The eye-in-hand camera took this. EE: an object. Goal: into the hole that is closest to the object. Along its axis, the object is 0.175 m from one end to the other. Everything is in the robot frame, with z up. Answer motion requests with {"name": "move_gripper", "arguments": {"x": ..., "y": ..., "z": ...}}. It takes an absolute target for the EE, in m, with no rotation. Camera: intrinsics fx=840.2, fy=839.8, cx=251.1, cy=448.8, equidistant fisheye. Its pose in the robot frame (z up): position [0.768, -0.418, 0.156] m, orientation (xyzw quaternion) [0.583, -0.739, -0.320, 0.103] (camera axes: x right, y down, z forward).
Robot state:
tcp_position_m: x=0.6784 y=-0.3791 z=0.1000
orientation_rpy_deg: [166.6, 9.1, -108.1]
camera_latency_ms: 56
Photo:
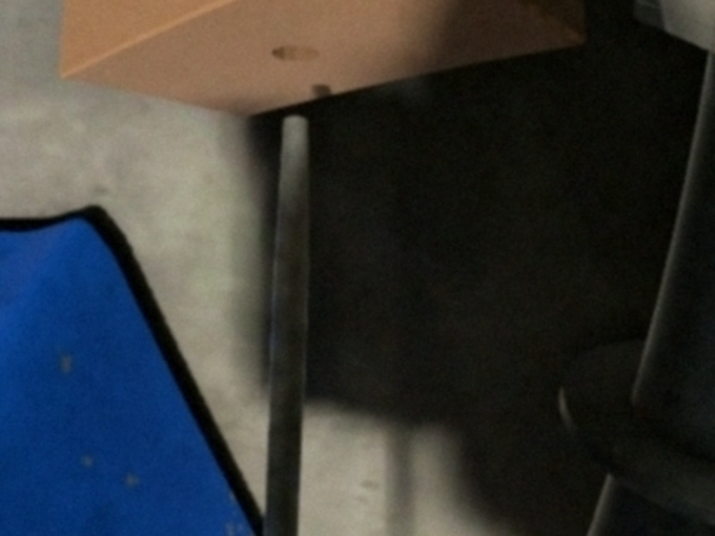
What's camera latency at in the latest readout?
56 ms
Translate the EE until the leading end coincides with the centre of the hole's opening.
{"name": "move_gripper", "arguments": {"x": 0.6867, "y": -0.3812, "z": 0.0980}}
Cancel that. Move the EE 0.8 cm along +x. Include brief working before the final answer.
Now at x=0.6784 y=-0.3791 z=0.1000
Move by x=0.0080 y=0.0000 z=0.0000
x: 0.6784 + 0.0080 = 0.6864
y: -0.3791 + 0.0000 = -0.3791
z: 0.1000 + 0.0000 = 0.1000
=> {"name": "move_gripper", "arguments": {"x": 0.6864, "y": -0.3791, "z": 0.1000}}
